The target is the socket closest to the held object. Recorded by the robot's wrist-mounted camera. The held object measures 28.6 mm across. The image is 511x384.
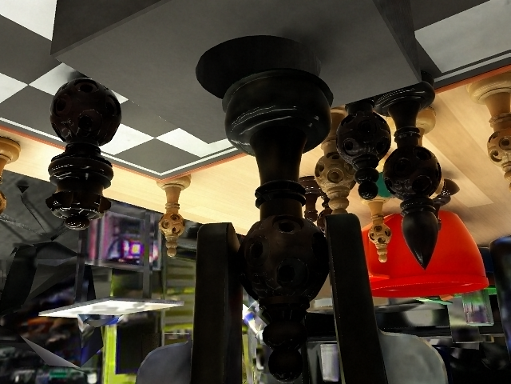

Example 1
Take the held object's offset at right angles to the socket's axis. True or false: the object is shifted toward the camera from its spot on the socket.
True

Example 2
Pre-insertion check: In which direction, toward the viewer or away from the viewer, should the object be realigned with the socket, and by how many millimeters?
Away from the viewer, 5 mm

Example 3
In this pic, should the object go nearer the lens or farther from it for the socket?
Farther

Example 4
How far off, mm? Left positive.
-5 mm

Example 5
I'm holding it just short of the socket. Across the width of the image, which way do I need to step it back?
To the left.

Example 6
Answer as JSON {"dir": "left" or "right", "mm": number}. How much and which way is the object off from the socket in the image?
{"dir": "right", "mm": 5}

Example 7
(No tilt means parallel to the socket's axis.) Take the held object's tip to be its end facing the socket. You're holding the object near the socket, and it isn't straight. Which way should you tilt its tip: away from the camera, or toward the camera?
toward

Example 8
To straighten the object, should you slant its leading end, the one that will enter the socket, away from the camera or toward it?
toward
